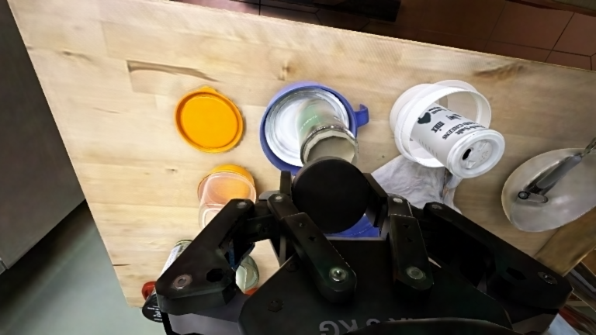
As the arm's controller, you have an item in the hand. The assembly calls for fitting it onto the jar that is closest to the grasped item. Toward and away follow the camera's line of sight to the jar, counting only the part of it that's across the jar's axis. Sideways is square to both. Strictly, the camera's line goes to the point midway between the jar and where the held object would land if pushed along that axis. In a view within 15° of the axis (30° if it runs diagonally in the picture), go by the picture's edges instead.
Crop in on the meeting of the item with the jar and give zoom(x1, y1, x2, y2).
zoom(270, 110, 410, 250)
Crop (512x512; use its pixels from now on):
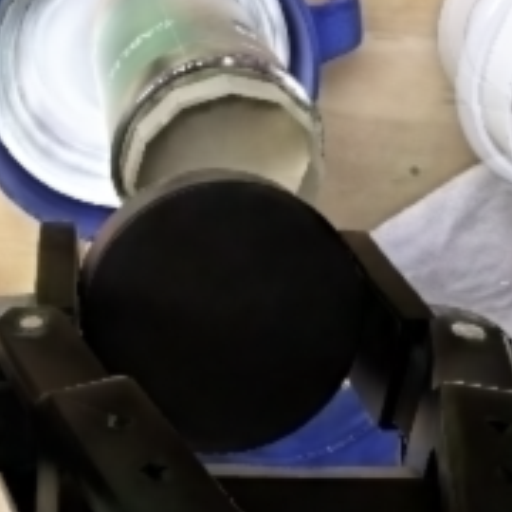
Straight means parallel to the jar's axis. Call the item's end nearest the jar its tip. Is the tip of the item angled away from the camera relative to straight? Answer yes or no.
yes
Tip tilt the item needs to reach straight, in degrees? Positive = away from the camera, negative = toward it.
-19°
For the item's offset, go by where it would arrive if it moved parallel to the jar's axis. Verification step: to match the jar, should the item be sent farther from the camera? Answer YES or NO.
NO
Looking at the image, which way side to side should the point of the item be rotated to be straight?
Right
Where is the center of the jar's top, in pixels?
(226, 180)
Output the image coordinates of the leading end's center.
(210, 301)
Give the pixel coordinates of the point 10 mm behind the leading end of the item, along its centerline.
(221, 318)
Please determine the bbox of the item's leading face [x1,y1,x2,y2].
[76, 168, 342, 426]
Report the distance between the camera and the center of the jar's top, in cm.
19.0 cm
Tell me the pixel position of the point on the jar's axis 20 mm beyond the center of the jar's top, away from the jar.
(247, 228)
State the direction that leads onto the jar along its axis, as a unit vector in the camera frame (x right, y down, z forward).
[-0.08, -0.51, 0.86]
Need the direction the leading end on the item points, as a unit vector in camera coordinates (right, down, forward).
[-0.06, -0.19, 0.98]
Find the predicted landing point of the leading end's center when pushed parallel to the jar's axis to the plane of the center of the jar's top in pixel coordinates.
(179, 202)
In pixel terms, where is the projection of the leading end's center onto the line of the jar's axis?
(267, 275)
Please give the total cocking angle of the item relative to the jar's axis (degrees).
20
